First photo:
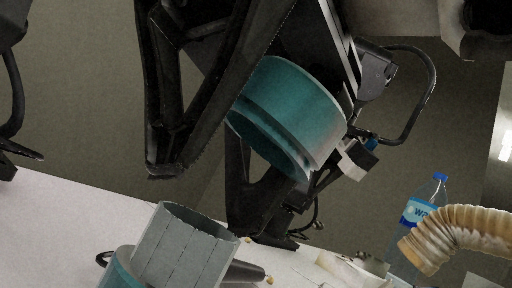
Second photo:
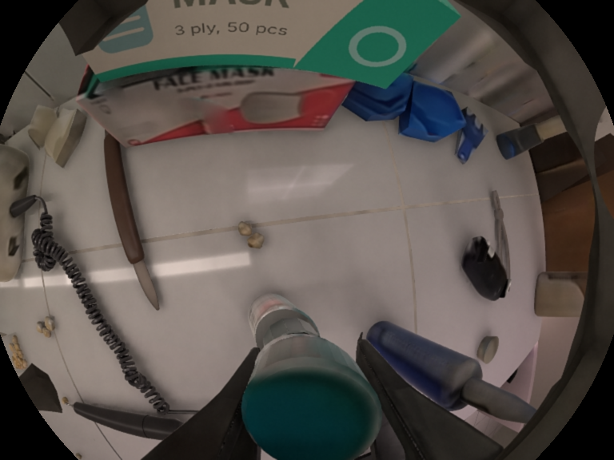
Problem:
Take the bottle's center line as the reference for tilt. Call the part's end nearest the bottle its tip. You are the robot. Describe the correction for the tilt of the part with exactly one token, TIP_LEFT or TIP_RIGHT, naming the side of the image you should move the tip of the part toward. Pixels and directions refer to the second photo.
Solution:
TIP_LEFT
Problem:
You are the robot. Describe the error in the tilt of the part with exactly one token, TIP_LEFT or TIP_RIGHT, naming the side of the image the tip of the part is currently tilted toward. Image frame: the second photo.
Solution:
TIP_RIGHT
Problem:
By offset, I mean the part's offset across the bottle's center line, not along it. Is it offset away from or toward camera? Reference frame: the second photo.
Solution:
Toward
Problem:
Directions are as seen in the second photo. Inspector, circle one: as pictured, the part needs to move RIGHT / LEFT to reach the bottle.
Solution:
Right
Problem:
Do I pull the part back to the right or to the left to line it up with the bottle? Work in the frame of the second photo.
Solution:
right
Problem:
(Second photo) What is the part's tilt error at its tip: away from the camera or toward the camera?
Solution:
The tip is off by 11° away from the camera.
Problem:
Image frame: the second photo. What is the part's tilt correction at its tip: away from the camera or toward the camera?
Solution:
The tip needs 11° toward the camera.
